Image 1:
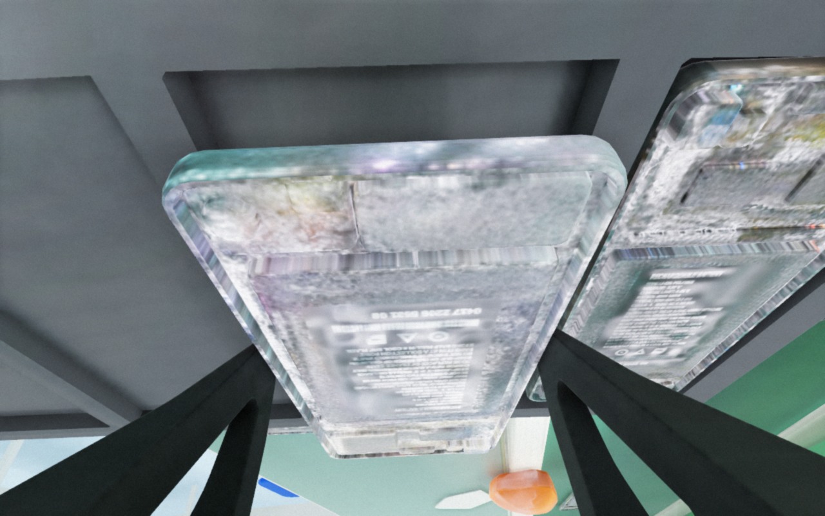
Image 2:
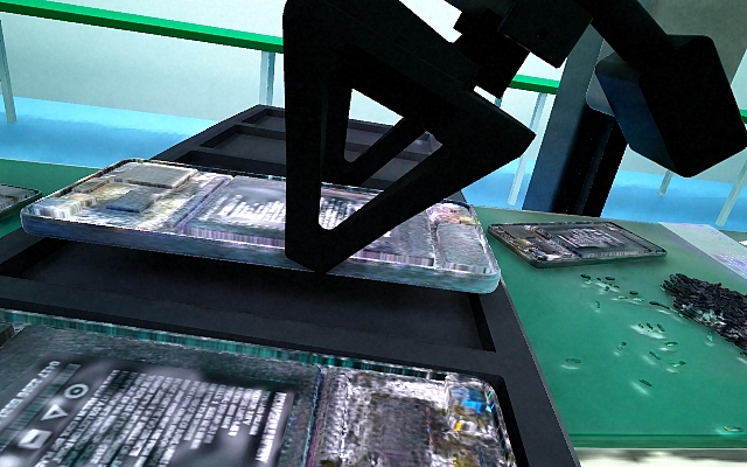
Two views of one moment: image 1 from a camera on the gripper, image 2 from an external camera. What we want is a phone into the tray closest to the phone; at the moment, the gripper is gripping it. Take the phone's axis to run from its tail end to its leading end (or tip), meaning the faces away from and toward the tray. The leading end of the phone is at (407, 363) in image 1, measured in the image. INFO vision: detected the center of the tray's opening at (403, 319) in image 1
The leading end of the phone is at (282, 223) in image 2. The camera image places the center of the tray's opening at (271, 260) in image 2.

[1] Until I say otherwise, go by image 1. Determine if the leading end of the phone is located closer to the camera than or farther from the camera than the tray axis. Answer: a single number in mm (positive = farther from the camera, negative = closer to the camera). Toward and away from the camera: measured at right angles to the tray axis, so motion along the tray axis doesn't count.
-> -4
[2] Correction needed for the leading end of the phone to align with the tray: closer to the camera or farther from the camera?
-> farther
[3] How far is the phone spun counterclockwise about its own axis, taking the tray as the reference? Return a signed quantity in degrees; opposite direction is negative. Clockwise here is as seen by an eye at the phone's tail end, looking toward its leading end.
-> 0
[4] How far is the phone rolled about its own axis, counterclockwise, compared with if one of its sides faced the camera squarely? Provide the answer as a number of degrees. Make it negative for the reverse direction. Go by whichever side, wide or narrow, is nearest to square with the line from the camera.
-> 0
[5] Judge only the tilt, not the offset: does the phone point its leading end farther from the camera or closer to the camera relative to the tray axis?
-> closer
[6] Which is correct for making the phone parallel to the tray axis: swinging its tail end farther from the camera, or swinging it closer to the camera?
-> closer
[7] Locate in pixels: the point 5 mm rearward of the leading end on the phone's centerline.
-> (408, 378)
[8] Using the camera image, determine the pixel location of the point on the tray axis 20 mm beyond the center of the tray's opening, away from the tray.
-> (405, 373)
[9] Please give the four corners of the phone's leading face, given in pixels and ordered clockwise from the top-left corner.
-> (155, 148), (628, 128), (491, 434), (331, 443)
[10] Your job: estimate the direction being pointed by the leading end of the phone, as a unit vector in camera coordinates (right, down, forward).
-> [-0.05, -0.78, 0.63]
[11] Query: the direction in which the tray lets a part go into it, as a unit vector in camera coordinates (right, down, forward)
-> [-0.05, -0.76, 0.65]
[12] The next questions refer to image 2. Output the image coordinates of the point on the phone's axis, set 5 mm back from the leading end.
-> (283, 212)
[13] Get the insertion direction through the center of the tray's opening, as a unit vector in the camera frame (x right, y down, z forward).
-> [-0.15, 0.90, 0.41]
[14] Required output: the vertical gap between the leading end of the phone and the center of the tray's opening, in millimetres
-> 18 mm
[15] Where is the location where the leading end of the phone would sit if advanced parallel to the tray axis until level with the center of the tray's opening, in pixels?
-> (279, 262)
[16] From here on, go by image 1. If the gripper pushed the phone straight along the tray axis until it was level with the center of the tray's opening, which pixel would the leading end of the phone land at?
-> (405, 314)
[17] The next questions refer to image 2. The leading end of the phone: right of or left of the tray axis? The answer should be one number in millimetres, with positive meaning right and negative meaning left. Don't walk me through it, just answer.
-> 3
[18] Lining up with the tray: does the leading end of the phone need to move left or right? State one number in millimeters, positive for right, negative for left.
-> -3
